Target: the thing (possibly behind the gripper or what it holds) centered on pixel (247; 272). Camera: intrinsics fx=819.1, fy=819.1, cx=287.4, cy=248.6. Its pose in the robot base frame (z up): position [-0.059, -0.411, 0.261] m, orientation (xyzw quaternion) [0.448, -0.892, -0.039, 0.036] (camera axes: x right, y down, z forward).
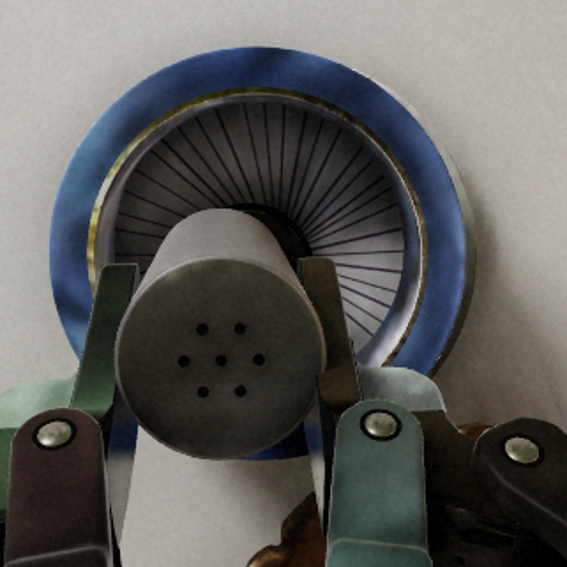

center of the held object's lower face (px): (220, 273)
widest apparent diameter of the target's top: 122 px
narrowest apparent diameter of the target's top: 118 px
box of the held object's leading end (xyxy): [155, 208, 284, 336]
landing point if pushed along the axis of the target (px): (221, 271)
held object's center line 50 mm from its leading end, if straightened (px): (206, 308)

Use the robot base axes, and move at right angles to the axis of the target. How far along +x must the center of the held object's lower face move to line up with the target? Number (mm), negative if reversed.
-3.9

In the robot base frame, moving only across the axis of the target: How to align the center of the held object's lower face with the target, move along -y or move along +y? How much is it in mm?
-y, 5.2 mm

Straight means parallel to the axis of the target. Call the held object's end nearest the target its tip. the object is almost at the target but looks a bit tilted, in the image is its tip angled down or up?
its tip is angled up.

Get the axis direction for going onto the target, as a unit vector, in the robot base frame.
[0.00, 0.00, -1.00]

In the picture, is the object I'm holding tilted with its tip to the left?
Yes

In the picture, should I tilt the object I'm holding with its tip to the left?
No

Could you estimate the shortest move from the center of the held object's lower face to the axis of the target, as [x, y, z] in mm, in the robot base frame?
[-3.9, -5.2, 0.0]
